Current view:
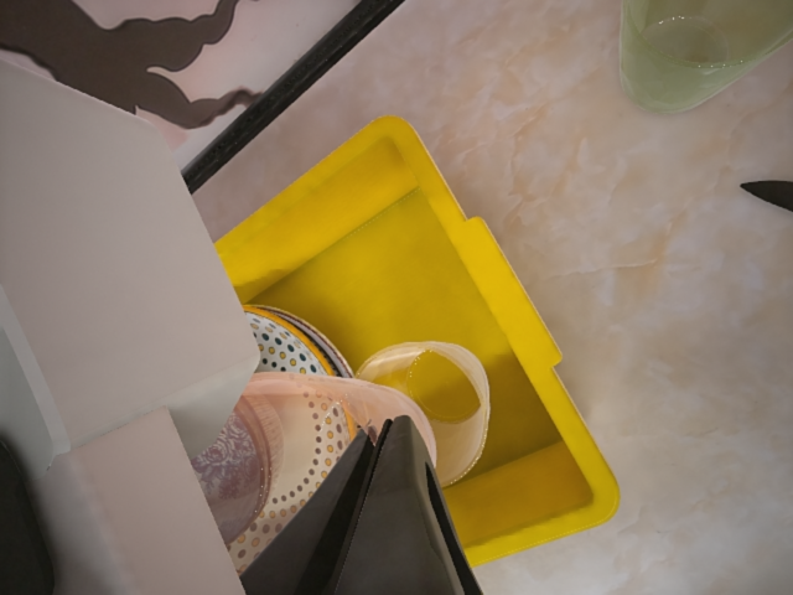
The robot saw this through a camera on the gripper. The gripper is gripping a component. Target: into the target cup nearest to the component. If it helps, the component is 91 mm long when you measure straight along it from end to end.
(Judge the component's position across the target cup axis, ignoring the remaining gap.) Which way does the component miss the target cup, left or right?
left
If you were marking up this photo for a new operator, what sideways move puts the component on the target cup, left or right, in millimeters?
Right, 7 mm
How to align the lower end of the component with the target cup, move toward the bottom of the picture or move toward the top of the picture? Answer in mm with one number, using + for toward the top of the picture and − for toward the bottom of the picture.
+5
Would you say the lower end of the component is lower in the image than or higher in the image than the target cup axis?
lower
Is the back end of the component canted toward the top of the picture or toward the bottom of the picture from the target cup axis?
up
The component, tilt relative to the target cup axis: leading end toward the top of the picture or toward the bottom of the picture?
down
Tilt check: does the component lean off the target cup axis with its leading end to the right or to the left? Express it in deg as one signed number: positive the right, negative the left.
-1
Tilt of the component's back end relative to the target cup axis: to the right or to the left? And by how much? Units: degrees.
right, 1°
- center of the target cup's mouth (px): [412, 417]
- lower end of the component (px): [375, 448]
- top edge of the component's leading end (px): [378, 384]
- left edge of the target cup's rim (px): [348, 410]
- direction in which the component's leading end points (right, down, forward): [0.31, 0.11, 0.95]
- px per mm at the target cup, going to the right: 1.7
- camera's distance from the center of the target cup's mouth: 25.7 cm
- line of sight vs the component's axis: 24°
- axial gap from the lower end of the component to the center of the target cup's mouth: 39 mm
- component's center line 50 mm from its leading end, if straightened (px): [326, 494]
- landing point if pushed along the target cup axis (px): [400, 424]
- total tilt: 8°
